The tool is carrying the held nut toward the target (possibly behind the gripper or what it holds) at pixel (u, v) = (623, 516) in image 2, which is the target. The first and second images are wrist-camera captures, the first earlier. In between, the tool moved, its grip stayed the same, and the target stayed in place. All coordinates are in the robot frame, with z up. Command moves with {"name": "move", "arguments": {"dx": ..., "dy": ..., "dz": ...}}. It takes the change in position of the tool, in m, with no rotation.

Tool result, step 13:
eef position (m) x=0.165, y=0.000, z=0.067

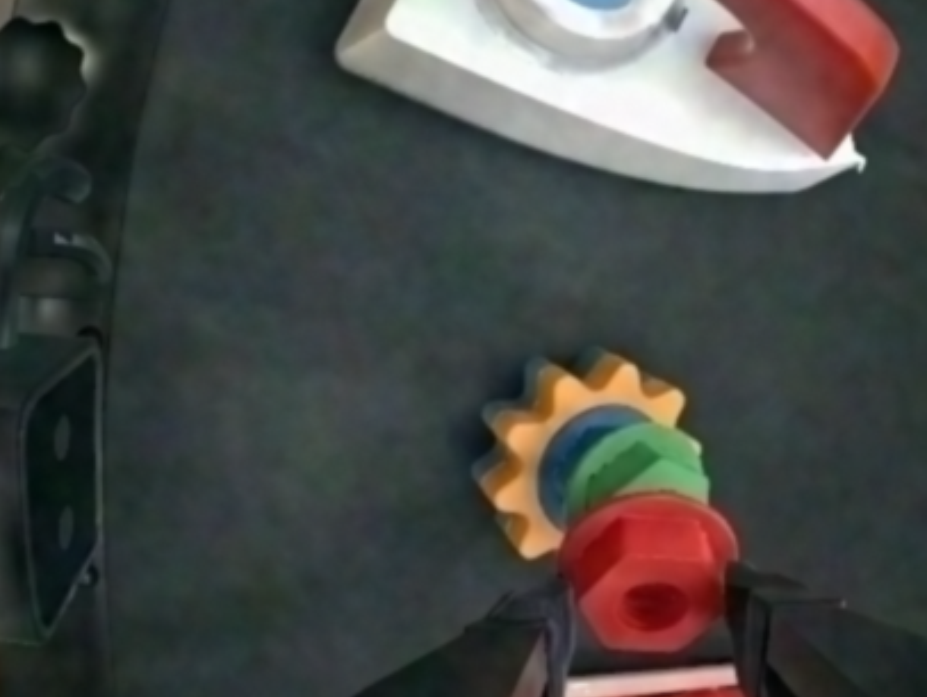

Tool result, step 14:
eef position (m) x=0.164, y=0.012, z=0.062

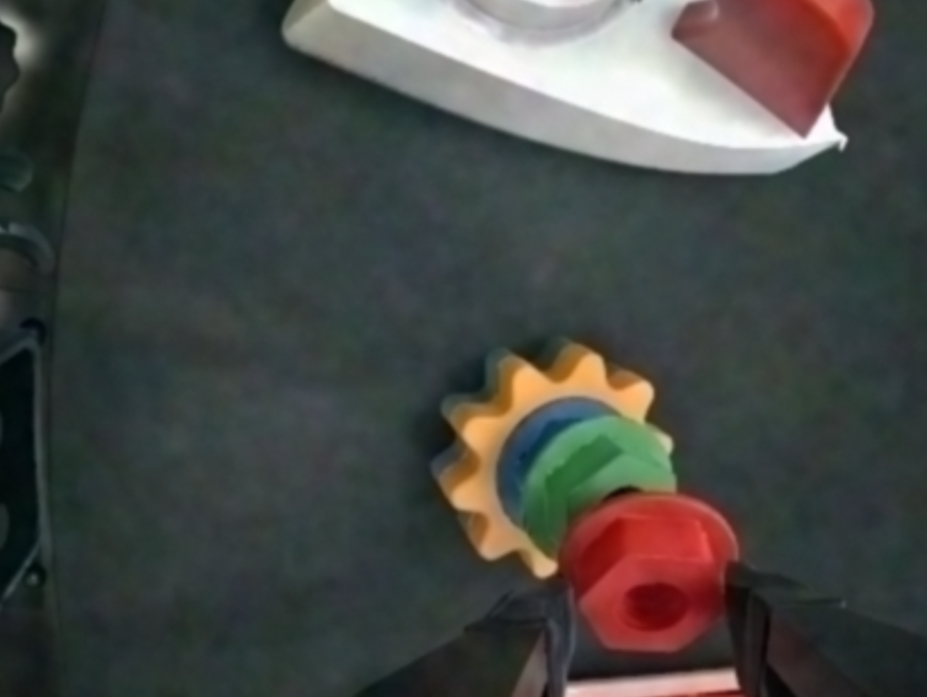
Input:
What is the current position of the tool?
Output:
x=0.164, y=0.012, z=0.062
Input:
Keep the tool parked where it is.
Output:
{"name": "move", "arguments": {"dx": 0.000, "dy": 0.000, "dz": 0.000}}
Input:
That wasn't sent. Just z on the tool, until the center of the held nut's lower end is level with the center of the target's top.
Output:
{"name": "move", "arguments": {"dx": 0.000, "dy": 0.000, "dz": -0.010}}
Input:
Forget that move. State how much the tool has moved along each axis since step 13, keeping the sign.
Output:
x=-0.001, y=0.012, z=-0.005
